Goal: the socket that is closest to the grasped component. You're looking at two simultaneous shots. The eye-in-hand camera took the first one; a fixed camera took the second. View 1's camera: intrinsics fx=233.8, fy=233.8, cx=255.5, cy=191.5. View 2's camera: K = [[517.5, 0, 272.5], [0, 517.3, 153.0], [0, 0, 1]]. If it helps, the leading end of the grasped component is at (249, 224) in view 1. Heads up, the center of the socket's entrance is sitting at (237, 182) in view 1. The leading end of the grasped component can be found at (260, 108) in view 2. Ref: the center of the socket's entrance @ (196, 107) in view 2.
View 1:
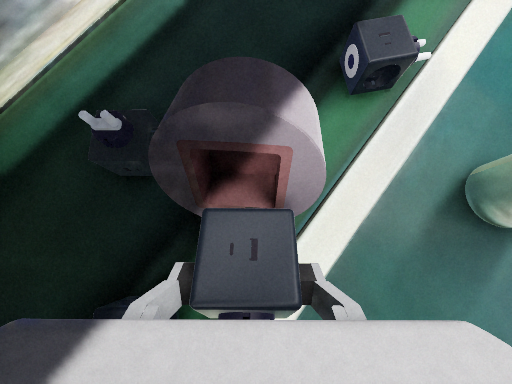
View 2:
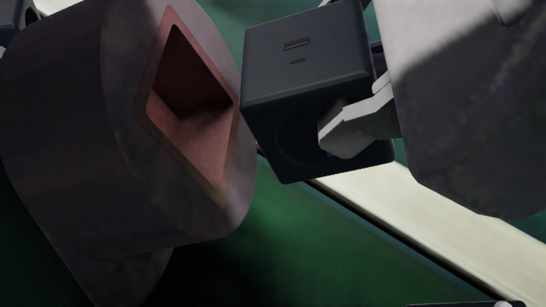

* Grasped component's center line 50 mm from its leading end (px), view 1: (247, 300)
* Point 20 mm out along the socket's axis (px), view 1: (232, 205)
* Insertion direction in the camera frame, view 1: [0.08, -0.78, 0.63]
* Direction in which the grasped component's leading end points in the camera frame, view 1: [0.01, -0.84, 0.54]
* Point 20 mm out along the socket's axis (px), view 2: (234, 95)
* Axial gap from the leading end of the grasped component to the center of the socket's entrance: 21.3 mm
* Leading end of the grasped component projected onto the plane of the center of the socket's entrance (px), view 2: (222, 119)
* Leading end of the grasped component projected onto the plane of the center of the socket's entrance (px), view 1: (251, 201)
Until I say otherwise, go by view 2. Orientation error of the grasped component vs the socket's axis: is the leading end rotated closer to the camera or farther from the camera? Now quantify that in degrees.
Closer, 7°
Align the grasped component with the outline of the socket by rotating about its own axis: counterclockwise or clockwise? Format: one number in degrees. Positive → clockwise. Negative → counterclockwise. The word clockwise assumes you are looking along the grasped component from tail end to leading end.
0
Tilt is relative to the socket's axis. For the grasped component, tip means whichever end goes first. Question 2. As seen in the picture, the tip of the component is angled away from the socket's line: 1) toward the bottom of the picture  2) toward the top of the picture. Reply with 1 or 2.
2
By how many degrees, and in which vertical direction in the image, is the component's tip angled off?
2° up
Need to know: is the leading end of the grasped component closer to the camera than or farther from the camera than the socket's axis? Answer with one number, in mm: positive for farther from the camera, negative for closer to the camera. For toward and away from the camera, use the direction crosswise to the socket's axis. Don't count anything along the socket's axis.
21.6
